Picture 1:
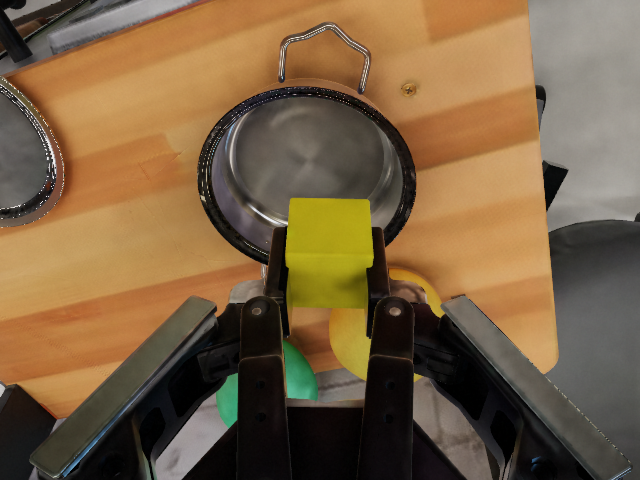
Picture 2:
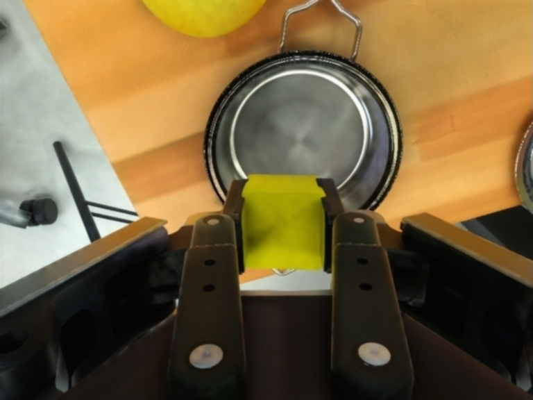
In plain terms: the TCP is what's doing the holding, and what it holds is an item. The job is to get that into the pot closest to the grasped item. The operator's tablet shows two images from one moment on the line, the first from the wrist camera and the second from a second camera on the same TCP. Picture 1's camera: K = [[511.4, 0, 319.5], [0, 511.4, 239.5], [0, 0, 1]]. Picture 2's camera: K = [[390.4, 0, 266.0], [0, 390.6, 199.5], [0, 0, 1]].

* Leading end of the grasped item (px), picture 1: [328, 225]
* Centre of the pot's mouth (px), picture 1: [306, 192]
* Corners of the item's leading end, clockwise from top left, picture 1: [289, 196], [369, 197], [363, 251], [292, 250]
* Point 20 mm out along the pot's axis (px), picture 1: [303, 217]
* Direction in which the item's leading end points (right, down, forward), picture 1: [0.02, -0.72, 0.70]
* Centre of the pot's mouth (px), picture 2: [302, 156]
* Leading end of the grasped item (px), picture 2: [282, 207]
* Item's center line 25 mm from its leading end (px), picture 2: [282, 228]
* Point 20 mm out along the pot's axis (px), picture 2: [306, 169]
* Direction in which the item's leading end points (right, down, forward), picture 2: [0.03, -0.28, 0.96]
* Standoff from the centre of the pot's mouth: 39 mm
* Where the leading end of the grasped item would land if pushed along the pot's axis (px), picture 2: [280, 175]
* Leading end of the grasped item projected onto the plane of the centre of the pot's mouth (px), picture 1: [330, 173]
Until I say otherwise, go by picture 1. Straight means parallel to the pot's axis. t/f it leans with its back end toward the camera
false
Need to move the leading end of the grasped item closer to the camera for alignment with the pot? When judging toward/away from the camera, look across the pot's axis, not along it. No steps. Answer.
No
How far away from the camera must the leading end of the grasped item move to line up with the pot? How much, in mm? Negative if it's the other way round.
11
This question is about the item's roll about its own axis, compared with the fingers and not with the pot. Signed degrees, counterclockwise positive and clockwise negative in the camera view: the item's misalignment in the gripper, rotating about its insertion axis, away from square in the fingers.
-2°
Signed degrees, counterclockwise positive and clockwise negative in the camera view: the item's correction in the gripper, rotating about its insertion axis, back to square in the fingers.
2°
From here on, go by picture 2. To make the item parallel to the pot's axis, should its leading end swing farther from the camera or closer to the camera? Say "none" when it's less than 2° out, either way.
Closer
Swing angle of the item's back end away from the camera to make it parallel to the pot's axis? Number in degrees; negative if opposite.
7
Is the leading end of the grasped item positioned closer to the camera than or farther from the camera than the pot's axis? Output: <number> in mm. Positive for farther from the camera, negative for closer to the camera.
9
